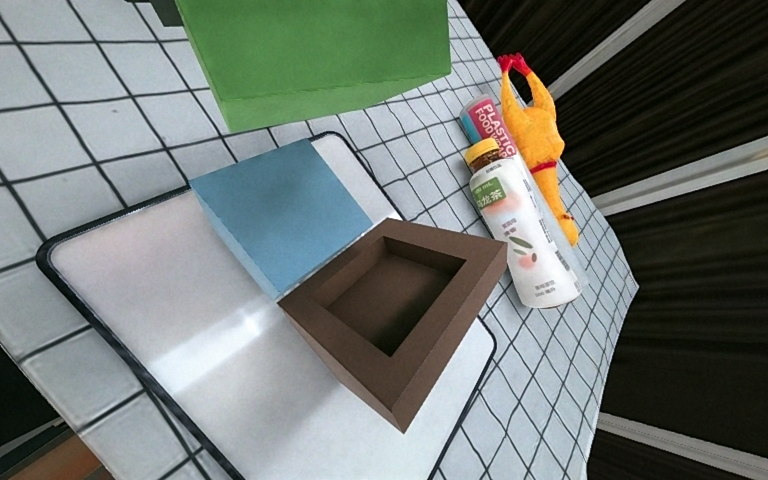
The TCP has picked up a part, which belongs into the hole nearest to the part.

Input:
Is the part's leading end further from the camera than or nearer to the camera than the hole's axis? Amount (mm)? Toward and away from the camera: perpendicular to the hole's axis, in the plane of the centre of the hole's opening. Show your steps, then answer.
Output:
Leading end at x=324, y=109, hole at x=385, y=278
Gap along the axis ≈ 99.6 mm
Pushed straight in, it lands at x=385, y=283
Its miss has a component of 4.3 px nearer to the camera
Scale that way ≈ 1.05 px/mm
Offset = 4.3 / 1.05 = 4.1 mm
Answer: nearer, 4.1 mm
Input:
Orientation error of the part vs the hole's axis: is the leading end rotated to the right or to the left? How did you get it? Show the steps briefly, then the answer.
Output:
Leading end at x=324, y=109
30 mm back along its center line: x=297, y=13
If it were straight, that would be at x=290, y=10
The difference has a component of 6.5 px to the right
At about 2.91 px/mm, that's 6.5 / 2.91 = 2.2 mm
Its rear end leans asin(2.2 / 30) = 4° that way, so its leading end points to the left
Answer: left
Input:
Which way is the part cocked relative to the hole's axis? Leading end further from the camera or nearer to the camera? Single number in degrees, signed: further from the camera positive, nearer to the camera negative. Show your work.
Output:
Leading end at x=324, y=109
30 mm back along its center line: x=297, y=13
If it were straight, that would be at x=290, y=10
The difference has a component of 3.5 px further from the camera
At about 1.01 px/mm, that's 3.5 / 1.01 = 3.5 mm
Its rear end leans asin(3.5 / 30) = 7° that way, so its leading end points nearer to the camera
Answer: -7
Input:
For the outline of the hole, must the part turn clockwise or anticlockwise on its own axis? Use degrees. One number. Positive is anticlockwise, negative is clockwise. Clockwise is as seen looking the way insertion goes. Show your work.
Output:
Across its leading end, its midline runs from x=227, y=125 to x=396, y=96
Matched to the hole, that would run from x=230, y=121 to x=384, y=100
So it's rolled about 15° clockwise
Answer: 15
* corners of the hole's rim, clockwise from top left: x=308, y=296, x=382, y=235, x=467, y=259, x=390, y=357
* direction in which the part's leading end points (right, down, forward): [0.20, 0.88, 0.43]
